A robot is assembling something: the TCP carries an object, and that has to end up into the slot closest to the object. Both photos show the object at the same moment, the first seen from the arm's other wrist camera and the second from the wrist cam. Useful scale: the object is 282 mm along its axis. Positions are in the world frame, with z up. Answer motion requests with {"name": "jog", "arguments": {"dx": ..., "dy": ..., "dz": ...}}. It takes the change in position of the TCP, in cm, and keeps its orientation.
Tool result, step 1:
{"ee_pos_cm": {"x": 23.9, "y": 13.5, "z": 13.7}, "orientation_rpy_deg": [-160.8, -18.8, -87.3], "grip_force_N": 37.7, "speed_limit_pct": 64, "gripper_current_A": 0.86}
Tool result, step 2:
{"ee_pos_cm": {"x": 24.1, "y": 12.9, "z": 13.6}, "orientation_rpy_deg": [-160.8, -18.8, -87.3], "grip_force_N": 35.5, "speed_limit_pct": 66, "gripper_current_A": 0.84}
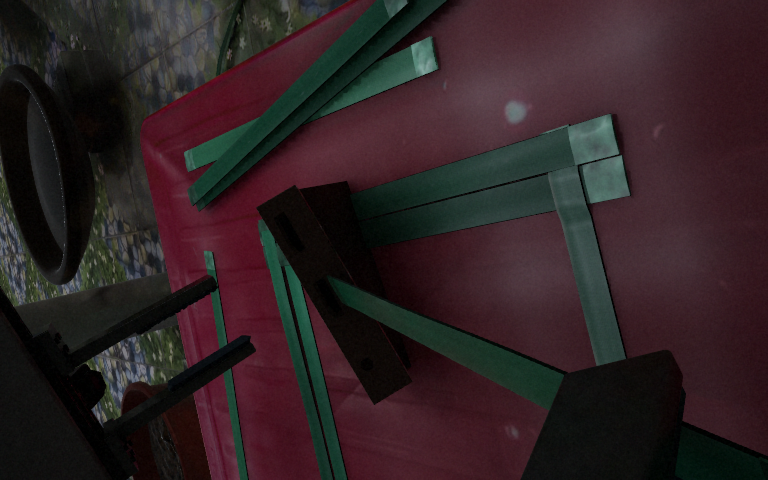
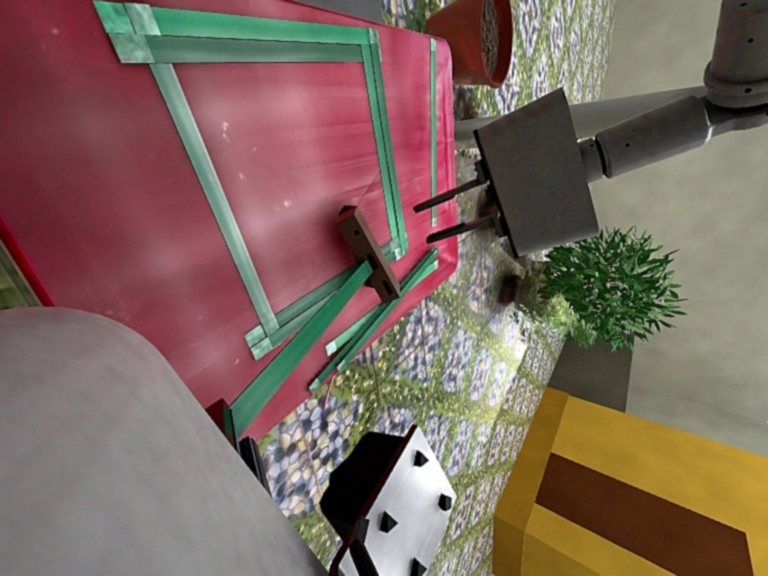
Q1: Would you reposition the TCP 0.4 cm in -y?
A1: {"name": "jog", "arguments": {"dx": 0.0, "dy": -0.4, "dz": 0.0}}

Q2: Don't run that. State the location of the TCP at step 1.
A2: {"x": 23.9, "y": 13.5, "z": 13.7}
